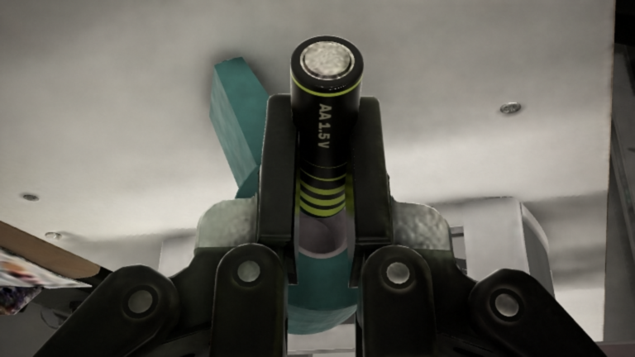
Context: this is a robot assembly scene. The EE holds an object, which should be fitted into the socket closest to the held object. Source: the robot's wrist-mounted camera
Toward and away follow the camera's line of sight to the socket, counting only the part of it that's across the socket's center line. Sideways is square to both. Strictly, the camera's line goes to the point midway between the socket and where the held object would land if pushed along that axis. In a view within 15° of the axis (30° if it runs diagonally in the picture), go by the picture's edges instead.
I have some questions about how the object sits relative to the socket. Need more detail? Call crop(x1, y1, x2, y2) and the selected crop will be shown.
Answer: crop(230, 60, 460, 290)
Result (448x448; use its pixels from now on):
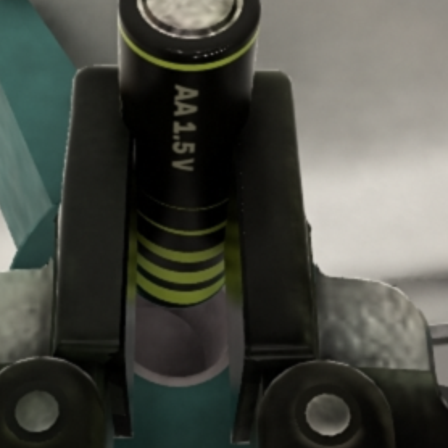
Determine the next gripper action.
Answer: Swing the object's tail end 13 deg right and 2 deg toward the camera, pivoting on its leading end. Move the object 2.8 mm right and 1.4 mm away from the camera. Then guide it straight in.
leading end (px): (176, 269)
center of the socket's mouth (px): (173, 318)
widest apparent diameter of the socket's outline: 124 px
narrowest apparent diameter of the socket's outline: 112 px
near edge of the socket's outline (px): (146, 369)
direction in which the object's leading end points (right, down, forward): [-0.02, 0.55, 0.83]
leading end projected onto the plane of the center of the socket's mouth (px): (152, 316)
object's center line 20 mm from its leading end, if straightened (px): (211, 201)
